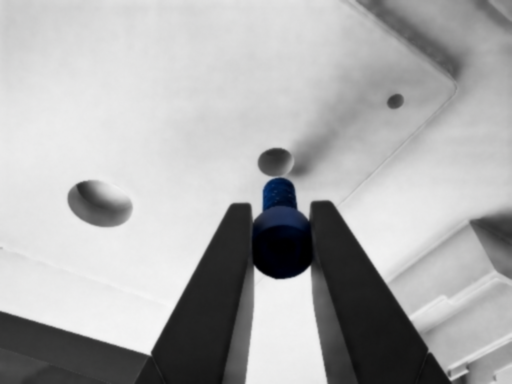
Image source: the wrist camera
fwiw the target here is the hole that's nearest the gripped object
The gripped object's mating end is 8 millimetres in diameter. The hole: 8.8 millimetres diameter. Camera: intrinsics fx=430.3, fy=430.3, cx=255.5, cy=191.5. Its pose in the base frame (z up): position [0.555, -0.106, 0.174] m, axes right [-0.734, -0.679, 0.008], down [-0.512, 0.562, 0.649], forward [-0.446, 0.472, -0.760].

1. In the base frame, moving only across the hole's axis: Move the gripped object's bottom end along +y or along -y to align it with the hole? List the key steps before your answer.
Move right ≈ -0.2 mm, along [-0.67, -0.74, 0.00]
Move to the far side ≈ -4.9 mm, along [-0.74, 0.67, 0.00]
y: -0.2 × -0.74 + -4.9 × 0.67 = -3.1 mm
=> -y
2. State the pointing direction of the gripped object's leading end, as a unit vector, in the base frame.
[-0.20, 0.17, -0.96]
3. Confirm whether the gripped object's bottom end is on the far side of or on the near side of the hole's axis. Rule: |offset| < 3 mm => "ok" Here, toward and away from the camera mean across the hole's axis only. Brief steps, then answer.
Leading end at (278, 191), hole at (275, 162)
Gap along the axis ≈ 5.4 mm
Pushed straight in, it lands at (277, 177)
Its miss has a component of 15.2 px to the far side
Scale that way ≈ 3.08 px/mm
Offset = 15.2 / 3.08 = 4.9 mm
=> far side
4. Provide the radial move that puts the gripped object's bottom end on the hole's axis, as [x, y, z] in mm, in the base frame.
[3.8, -3.1, 0.0]
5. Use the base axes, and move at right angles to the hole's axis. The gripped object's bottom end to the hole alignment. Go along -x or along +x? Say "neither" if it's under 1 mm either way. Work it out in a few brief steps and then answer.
Move right ≈ -0.2 mm, along [-0.67, -0.74, 0.00]
Move to the far side ≈ -4.9 mm, along [-0.74, 0.67, 0.00]
x: -0.2 × -0.67 + -4.9 × -0.74 = 3.8 mm
=> +x
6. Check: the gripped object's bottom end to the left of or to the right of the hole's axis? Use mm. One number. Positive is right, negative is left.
0.2
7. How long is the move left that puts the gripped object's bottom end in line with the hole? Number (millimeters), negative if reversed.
0.2
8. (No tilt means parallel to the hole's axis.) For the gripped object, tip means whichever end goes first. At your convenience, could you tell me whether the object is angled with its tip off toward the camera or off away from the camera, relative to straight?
Away
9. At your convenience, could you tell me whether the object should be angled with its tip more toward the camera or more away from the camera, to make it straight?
Toward
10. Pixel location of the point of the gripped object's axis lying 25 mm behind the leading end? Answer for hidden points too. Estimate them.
(281, 244)
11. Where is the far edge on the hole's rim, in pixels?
(276, 176)
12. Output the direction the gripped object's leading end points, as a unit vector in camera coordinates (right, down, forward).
[0.03, -0.43, 0.90]
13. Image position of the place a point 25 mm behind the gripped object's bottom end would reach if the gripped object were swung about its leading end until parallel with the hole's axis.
(284, 269)
